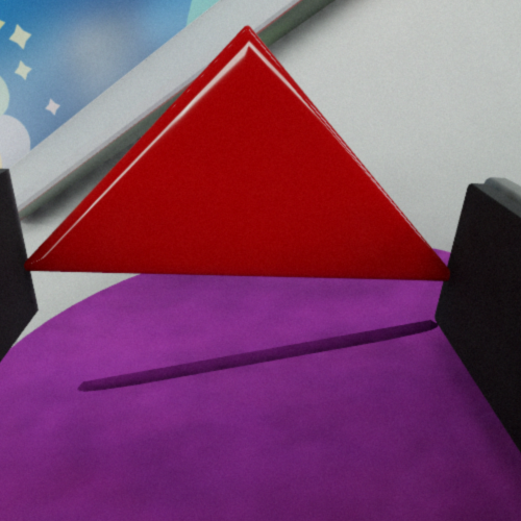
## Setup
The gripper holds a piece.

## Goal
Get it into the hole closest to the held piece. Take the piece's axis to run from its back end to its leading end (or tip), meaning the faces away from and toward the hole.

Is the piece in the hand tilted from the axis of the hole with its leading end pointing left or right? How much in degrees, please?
left, 11.3°
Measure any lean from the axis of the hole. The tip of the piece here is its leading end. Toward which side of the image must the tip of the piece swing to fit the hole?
Right
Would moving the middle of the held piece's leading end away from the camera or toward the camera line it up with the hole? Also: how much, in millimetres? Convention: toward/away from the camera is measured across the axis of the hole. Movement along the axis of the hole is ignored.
away, 8.2 mm
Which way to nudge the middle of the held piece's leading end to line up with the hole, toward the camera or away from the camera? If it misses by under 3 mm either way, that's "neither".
away
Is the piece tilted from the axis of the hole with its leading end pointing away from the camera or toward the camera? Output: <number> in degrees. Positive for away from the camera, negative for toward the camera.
-9.0
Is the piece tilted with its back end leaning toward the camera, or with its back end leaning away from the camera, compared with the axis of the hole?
away
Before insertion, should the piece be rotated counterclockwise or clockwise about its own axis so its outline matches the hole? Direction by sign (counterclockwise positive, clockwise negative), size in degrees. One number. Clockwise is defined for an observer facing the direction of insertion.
3.2
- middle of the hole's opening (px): [257, 356]
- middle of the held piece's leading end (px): [241, 275]
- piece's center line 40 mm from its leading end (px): [247, 39]
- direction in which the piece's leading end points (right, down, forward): [-0.03, 0.94, 0.35]
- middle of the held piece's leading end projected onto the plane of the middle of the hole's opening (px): [259, 378]
